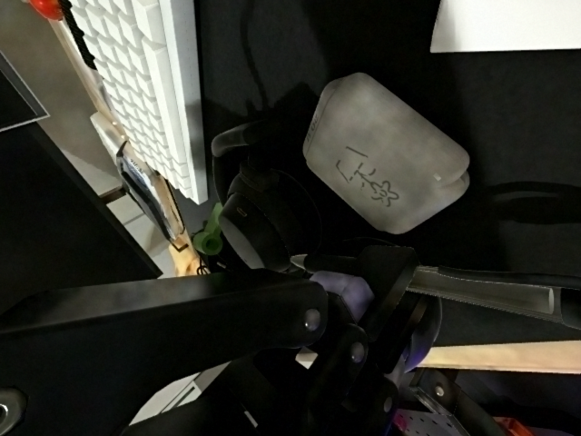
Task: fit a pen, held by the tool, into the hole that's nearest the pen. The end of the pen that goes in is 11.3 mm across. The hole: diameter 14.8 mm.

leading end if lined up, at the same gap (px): (290, 269)
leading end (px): (292, 259)
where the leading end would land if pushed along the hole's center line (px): (213, 239)
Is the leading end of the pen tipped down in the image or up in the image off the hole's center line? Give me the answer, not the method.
down
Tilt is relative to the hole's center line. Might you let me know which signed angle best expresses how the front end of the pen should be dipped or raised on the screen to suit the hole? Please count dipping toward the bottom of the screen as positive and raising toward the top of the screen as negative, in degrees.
-3°
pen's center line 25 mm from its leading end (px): (319, 263)
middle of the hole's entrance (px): (212, 244)
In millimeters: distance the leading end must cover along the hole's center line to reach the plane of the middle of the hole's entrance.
Unclear at this size: about 144 to 174 mm. A closer look would settle it.
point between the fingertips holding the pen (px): (398, 268)
